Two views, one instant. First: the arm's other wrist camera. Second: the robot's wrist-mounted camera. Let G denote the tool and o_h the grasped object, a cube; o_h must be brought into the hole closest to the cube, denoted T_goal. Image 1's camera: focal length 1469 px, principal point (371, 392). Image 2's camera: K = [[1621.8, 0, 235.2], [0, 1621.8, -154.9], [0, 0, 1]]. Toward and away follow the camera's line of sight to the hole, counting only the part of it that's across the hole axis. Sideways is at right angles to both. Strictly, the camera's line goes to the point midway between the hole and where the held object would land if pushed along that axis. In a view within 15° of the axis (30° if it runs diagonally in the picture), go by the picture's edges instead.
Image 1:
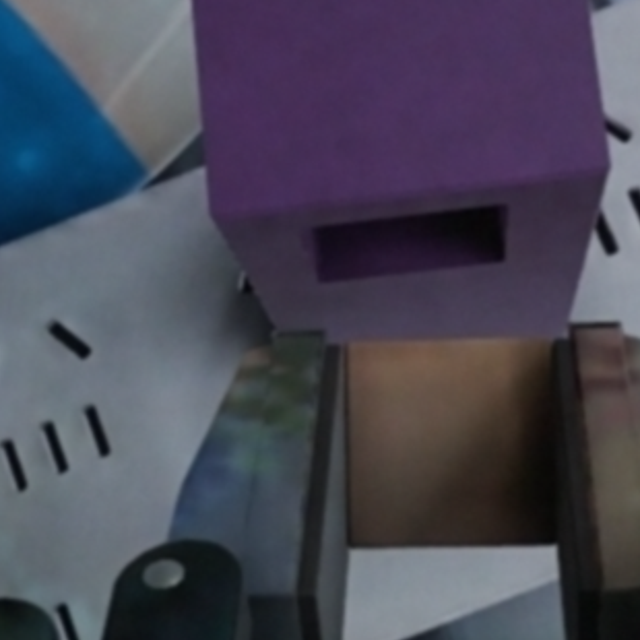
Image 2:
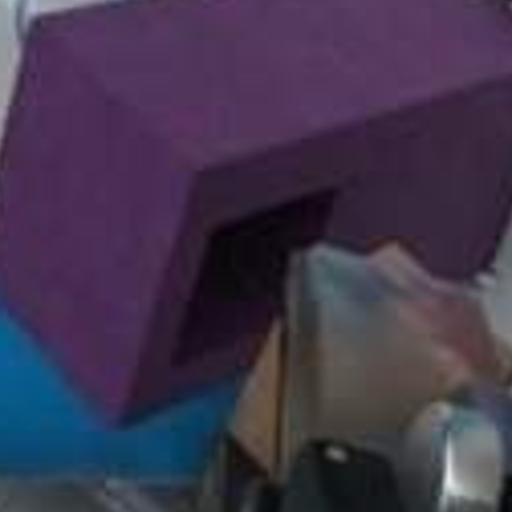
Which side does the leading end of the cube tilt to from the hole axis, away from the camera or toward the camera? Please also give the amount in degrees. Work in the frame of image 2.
toward, 8 degrees

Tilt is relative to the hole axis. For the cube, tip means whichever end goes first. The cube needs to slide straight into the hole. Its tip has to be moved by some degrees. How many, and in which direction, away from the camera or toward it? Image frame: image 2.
8 degrees, away from the camera.

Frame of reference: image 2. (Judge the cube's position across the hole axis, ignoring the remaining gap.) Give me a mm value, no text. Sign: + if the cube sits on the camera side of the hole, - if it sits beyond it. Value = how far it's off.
5
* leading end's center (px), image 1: (448, 350)
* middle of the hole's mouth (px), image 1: (406, 246)
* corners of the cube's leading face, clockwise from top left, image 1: (343, 340), (552, 336), (541, 359), (358, 363)
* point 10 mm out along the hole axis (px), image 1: (416, 339)
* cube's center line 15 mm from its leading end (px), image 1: (451, 500)
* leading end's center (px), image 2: (311, 333)
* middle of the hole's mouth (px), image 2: (255, 275)
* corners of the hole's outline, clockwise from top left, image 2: (212, 227), (341, 183), (293, 319), (166, 371)
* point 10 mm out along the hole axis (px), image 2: (312, 330)
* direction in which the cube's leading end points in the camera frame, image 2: [-0.68, -0.53, 0.51]
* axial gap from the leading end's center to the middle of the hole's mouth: 12 mm
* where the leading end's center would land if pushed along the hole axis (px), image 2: (238, 263)
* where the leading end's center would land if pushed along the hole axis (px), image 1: (435, 232)
